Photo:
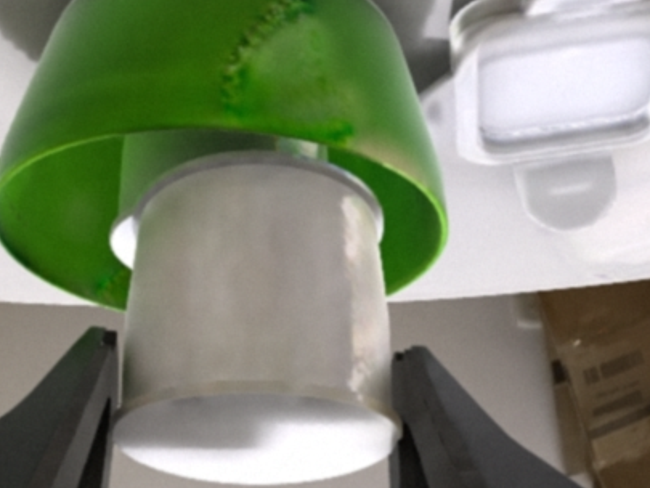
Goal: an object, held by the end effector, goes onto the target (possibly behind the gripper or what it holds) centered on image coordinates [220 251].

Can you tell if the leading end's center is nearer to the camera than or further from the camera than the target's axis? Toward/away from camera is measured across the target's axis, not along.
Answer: nearer
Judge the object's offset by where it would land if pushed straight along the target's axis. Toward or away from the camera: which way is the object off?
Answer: Toward the camera
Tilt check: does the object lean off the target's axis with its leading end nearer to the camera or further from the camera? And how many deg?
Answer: 7° further
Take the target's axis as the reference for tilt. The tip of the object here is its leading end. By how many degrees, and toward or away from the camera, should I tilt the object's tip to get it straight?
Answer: 7 degrees, toward the camera.
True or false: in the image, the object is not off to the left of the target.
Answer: True
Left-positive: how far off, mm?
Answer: -7.4 mm
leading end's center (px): [257, 224]
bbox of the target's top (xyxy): [108, 200, 332, 293]
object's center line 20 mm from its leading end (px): [257, 314]
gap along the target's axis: 3.9 mm
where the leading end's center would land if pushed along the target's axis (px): [258, 207]
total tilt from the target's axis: 7°
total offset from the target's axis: 23.1 mm
